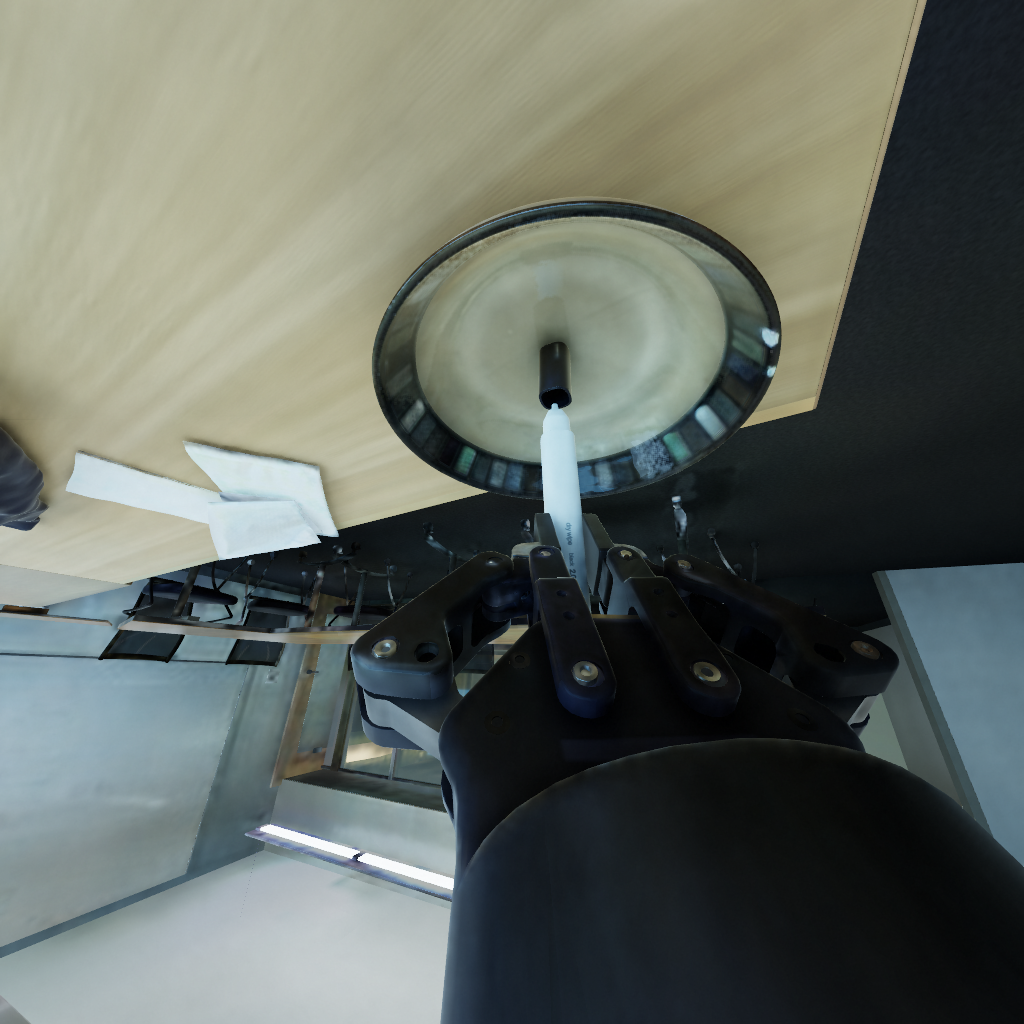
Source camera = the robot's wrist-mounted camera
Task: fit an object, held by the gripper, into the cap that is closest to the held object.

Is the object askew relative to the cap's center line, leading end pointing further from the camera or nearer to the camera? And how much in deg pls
1.0 deg further
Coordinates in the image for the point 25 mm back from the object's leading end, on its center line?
(557, 440)
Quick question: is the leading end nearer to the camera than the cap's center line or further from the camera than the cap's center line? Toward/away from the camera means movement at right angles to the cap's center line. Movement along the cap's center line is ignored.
Further
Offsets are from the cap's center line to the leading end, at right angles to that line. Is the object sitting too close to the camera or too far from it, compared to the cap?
Too far
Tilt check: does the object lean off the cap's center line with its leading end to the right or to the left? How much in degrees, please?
2.3 deg left
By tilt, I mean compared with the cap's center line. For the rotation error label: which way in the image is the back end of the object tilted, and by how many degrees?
Right, 2.3°
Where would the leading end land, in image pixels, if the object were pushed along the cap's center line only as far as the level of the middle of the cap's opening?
(554, 401)
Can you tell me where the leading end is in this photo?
(554, 404)
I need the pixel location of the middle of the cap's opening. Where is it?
(555, 398)
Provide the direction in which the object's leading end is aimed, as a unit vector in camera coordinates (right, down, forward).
[-0.01, -0.90, 0.43]
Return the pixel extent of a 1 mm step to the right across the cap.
1.8
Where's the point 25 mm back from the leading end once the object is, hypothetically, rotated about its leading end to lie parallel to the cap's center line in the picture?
(555, 440)
